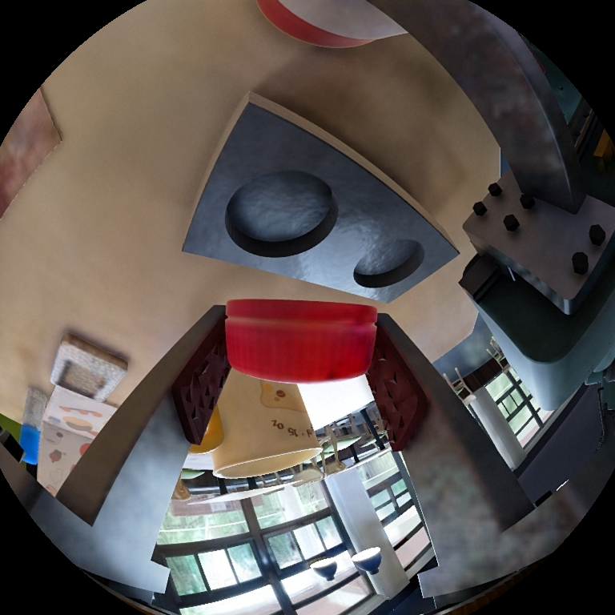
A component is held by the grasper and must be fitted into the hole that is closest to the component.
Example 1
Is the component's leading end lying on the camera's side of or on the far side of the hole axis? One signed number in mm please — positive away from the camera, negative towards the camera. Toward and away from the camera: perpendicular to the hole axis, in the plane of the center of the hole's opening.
-2.1

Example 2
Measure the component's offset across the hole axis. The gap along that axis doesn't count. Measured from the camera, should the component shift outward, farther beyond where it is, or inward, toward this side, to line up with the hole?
Outward

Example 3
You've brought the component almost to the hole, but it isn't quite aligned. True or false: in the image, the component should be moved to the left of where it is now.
True

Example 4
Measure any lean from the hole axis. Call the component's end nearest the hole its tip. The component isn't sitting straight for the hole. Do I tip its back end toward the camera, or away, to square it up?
Toward

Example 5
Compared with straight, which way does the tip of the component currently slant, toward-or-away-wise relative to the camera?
Toward the camera
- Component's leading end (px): [301, 304]
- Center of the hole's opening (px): [282, 219]
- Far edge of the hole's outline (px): [289, 256]
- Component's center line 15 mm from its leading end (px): [299, 358]
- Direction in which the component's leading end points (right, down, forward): [0.05, -1.00, 0.03]
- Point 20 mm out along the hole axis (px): [289, 258]
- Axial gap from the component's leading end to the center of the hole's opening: 38.9 mm
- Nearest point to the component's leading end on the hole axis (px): [299, 308]
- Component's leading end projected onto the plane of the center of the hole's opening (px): [284, 215]
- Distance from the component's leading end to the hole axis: 2.3 mm
